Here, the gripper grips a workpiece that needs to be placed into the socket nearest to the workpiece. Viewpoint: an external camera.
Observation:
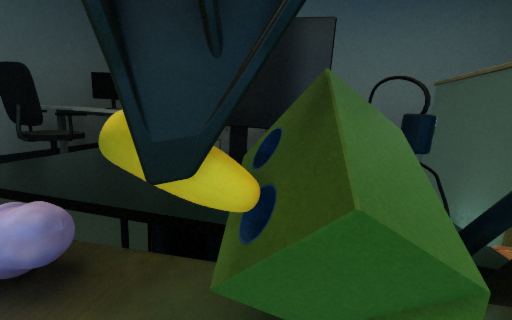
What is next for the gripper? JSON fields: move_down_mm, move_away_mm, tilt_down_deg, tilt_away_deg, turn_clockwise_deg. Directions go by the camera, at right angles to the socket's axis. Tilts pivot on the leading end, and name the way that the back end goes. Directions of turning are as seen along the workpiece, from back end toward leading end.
{"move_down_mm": 3.4, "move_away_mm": -0.8, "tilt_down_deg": -2, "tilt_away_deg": -7, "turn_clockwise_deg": 0}

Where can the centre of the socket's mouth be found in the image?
(256, 212)

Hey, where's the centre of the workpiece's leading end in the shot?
(257, 200)

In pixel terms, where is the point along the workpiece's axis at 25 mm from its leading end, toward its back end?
(187, 166)

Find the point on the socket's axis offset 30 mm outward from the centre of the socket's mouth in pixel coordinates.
(172, 167)

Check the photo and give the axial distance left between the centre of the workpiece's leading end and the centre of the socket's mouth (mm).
2

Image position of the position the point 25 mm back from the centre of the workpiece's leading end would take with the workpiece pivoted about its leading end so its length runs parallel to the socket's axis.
(189, 163)

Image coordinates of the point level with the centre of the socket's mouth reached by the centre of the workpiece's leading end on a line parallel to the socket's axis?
(260, 202)
